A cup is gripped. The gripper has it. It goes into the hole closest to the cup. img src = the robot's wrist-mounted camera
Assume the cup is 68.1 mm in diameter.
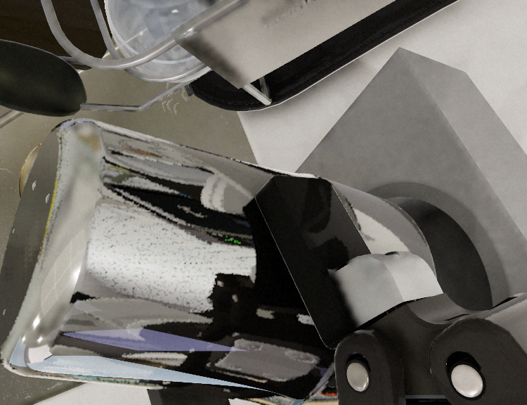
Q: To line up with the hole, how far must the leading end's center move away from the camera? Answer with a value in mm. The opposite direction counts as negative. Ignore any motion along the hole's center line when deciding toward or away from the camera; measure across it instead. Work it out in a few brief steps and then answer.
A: Leading end at (348, 298), hole at (394, 301)
Gap along the axis ≈ 18.8 mm
Pushed straight in, it lands at (388, 296)
Its miss has a component of 5.6 px further from the camera
Scale that way ≈ 2.24 px/mm
Offset = 5.6 / 2.24 = 2.5 mm
=> -2.5
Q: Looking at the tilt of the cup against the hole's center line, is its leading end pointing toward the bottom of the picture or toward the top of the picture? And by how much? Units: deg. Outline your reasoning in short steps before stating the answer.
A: Leading end at (348, 298)
50 mm back along its center line: (214, 271)
If it were straight, that would be at (210, 302)
The difference has a component of 30.5 px toward the top of the picture
At about 3.78 px/mm, that's 30.5 / 3.78 = 8.1 mm
Its tail end leans asin(8.1 / 50) = 9° that way, so its leading end points toward the bottom of the picture
=> down, 9°
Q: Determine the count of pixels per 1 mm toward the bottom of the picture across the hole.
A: 3.0
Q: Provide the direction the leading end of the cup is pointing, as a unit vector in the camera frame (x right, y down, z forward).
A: [0.81, 0.25, 0.54]
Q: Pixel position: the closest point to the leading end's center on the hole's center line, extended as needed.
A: (353, 303)
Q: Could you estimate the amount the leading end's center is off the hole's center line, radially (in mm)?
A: 3.1 mm
